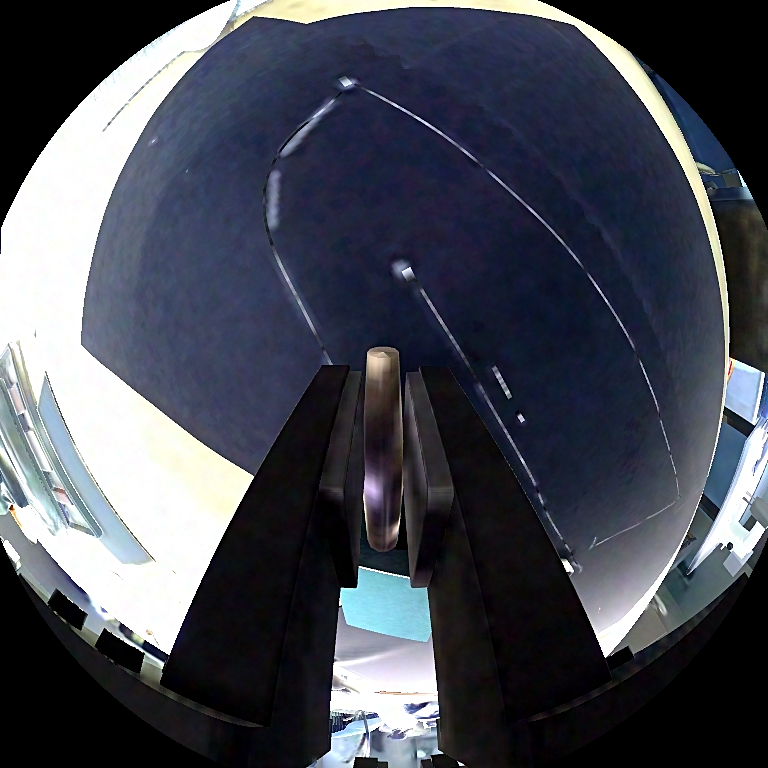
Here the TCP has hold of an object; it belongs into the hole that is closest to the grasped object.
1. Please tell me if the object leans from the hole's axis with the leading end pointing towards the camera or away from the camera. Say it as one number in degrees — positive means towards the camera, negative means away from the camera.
-8
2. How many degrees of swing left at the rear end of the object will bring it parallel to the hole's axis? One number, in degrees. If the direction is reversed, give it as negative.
0
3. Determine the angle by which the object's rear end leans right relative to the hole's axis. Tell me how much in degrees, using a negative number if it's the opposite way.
0
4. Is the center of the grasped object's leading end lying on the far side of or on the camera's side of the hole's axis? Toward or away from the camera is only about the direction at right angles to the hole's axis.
camera's side
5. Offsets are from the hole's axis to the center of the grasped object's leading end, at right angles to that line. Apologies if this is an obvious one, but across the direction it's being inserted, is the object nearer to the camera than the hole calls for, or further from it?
nearer
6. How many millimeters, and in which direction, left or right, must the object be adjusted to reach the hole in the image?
6.6 mm, right
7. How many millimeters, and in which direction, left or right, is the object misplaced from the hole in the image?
6.6 mm, left
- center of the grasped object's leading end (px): [382, 539]
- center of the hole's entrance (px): [401, 536]
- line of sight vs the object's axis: 31°
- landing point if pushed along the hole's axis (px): [382, 541]
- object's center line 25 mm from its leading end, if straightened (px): [382, 487]
